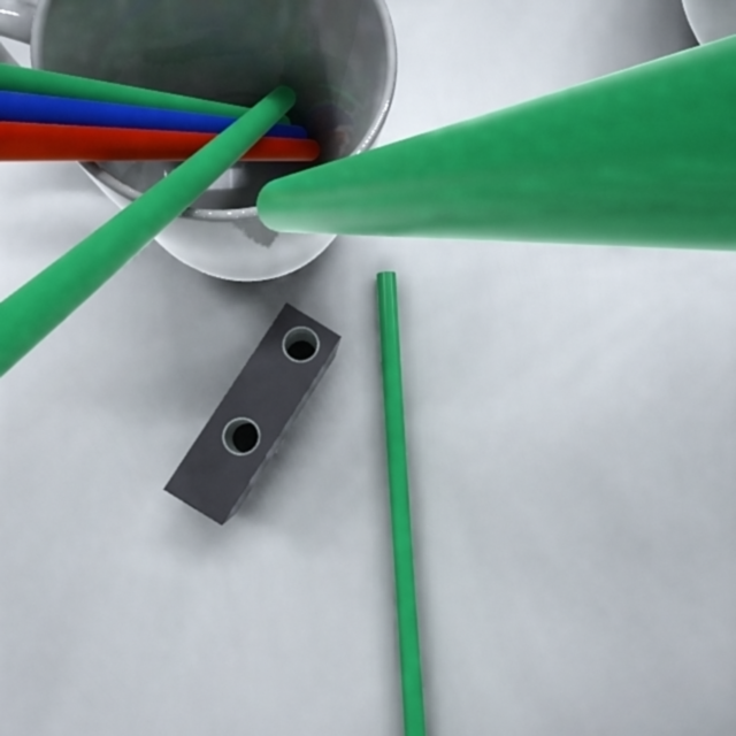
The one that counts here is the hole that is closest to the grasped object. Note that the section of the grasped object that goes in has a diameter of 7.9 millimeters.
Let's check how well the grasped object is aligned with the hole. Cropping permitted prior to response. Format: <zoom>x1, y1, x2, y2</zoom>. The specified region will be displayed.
<zoom>170, 40, 540, 410</zoom>
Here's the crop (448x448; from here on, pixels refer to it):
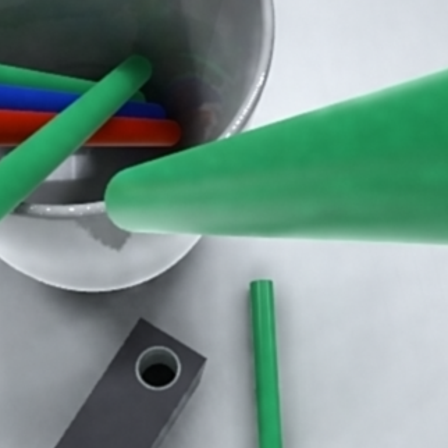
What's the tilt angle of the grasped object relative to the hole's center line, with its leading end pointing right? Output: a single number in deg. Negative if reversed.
-15.9
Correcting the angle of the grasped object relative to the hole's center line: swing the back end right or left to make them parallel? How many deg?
left, 15.9 degrees
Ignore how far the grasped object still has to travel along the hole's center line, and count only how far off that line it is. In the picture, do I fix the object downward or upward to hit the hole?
Fix it downward in the picture.
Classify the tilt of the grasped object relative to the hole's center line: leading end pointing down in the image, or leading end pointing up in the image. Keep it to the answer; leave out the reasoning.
up
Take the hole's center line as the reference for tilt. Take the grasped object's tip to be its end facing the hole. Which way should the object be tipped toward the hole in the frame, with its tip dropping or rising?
dropping
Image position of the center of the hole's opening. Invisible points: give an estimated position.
(158, 367)
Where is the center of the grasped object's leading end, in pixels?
(135, 200)
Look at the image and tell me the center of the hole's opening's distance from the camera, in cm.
20.5 cm
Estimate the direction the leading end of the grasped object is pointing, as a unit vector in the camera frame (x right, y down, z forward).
[-0.36, -0.21, 0.91]
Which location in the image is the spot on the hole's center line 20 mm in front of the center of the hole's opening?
(157, 353)
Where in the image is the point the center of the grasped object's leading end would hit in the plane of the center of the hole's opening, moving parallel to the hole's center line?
(150, 364)
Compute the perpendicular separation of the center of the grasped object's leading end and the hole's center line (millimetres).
2.2 mm
